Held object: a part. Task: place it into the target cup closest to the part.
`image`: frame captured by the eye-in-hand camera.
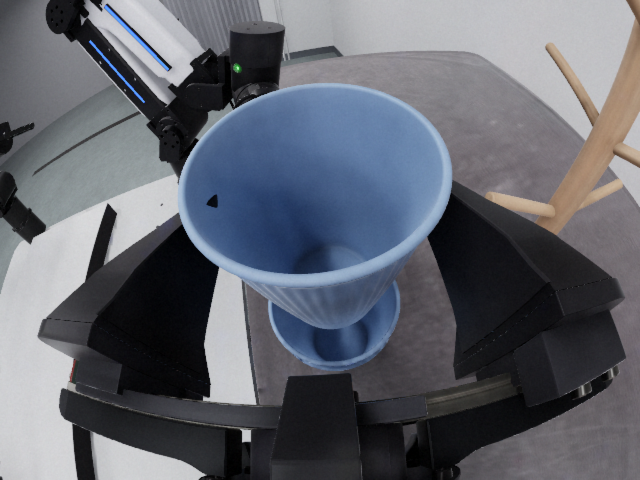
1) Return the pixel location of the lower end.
(331, 285)
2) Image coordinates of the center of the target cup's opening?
(333, 299)
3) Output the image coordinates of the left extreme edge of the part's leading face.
(287, 292)
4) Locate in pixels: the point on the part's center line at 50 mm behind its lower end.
(324, 245)
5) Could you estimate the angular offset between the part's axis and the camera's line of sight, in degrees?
21°
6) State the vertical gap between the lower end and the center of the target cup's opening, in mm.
4.2 mm
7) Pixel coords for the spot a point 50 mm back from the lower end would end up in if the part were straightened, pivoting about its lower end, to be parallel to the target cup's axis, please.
(323, 240)
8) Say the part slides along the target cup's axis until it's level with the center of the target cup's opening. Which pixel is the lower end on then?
(332, 287)
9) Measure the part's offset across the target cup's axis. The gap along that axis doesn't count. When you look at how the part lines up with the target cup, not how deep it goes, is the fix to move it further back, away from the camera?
No
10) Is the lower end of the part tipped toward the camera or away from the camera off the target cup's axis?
away
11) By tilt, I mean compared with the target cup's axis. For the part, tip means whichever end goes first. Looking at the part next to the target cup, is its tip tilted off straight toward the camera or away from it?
Its tip is tilted off away from the camera.
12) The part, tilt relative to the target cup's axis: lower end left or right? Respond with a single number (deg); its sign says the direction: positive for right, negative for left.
0
